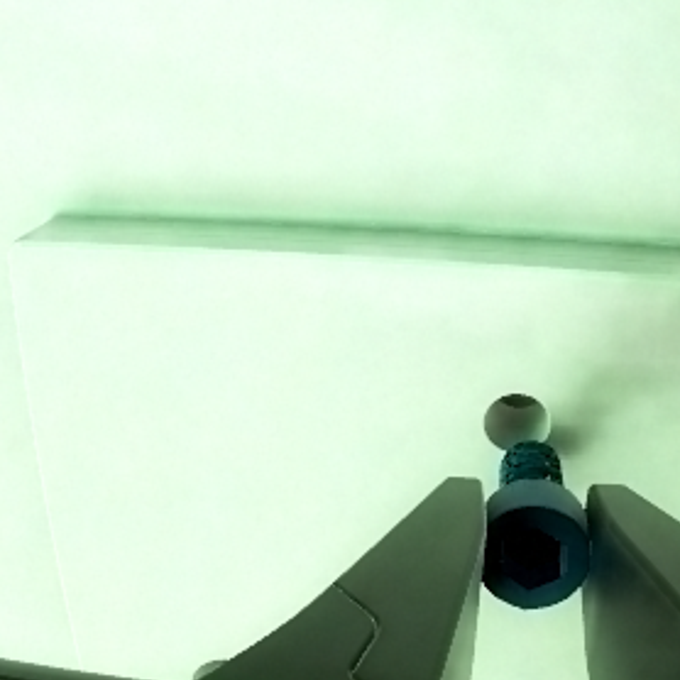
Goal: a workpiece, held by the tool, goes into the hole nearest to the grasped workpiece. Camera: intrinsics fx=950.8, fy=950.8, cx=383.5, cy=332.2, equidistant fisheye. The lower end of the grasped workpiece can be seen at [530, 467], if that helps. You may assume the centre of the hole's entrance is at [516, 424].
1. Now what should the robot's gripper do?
Tilt the workpiece's tail end 9° to the far side, pivoting on its leading end. Shift the workpiece 2 mm left and 4 mm to the near side. Then push it straight in.
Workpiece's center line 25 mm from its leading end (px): [530, 549]
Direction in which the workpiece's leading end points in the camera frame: [0.14, -0.23, 0.96]
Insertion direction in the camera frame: [0.15, -0.38, 0.91]
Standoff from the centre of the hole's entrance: 4 mm
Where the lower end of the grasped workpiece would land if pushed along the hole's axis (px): [531, 452]
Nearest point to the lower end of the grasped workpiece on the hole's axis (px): [516, 438]
